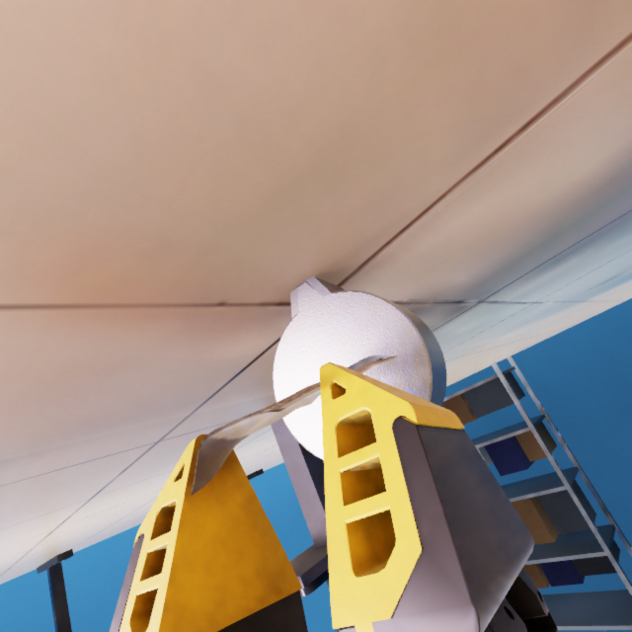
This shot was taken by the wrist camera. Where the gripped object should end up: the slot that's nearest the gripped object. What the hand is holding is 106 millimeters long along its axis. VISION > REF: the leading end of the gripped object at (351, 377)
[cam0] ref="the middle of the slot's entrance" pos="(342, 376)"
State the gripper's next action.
Swing the gripped object's back end 8 degrees up in the image and 3 degrees away from the camera, pivoting on its leading end. Shift the gripped object 0.0011 m up in the image and 0.0088 m away from the camera. Then push it straight in.
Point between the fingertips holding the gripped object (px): (269, 404)
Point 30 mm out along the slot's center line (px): (316, 377)
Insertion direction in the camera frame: [0.49, 0.11, 0.87]
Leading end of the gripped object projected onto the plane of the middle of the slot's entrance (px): (357, 376)
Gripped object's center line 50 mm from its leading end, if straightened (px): (301, 381)
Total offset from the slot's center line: 0.0089 m
